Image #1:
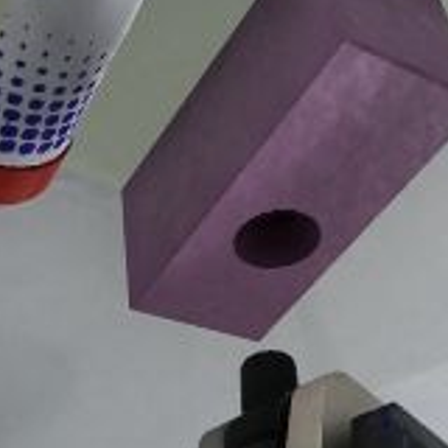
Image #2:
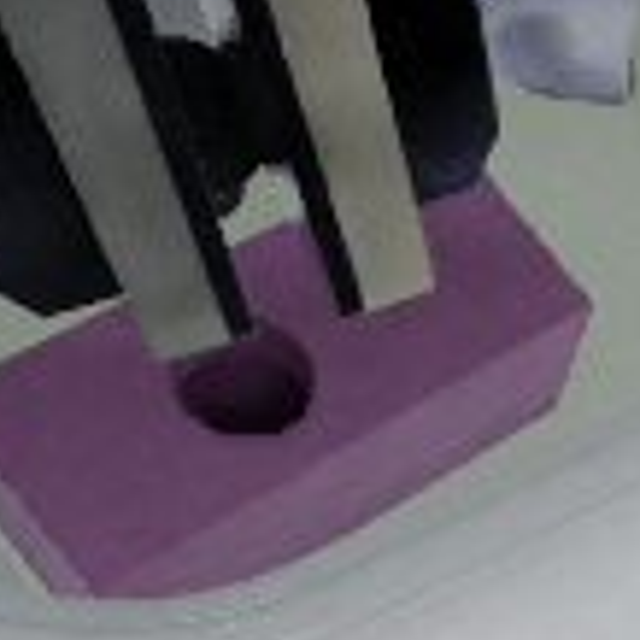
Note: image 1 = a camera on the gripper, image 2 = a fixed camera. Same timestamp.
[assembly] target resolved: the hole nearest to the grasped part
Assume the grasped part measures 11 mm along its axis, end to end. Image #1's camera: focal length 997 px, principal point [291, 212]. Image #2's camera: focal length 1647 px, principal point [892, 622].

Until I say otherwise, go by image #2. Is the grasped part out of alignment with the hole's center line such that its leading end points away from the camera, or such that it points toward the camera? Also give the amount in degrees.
away, 3°
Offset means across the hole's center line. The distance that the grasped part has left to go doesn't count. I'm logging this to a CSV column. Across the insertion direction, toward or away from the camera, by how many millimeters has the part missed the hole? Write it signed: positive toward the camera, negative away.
-4.7
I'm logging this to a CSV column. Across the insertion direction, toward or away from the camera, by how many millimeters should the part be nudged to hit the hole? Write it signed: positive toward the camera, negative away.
4.7
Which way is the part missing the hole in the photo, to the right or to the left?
It's missing it to the left.
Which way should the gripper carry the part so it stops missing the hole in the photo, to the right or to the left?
It should carry it to the right.
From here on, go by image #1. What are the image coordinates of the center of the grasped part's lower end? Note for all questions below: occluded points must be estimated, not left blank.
[267, 361]
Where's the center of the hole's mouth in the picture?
[277, 240]
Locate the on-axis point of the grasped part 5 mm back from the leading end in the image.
[271, 402]
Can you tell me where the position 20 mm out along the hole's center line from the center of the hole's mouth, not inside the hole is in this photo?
[304, 374]
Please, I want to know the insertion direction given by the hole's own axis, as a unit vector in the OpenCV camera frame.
[-0.16, -0.72, 0.67]
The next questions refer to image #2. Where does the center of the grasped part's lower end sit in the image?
[200, 190]
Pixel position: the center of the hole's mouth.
[242, 376]
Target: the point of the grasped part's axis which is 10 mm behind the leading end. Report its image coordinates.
[182, 113]
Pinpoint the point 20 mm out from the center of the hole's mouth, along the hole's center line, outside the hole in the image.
[240, 249]
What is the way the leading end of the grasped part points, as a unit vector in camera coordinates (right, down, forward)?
[-0.26, 0.27, 0.93]
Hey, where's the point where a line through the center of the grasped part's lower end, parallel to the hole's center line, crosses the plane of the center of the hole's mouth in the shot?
[208, 323]
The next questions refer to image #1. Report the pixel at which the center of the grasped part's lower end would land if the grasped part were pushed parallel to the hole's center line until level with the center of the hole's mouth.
[243, 226]
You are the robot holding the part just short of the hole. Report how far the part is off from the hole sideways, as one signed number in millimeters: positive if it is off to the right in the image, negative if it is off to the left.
-3.8 mm
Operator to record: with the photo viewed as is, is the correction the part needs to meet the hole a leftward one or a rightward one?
Rightward
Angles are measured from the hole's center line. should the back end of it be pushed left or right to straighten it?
right
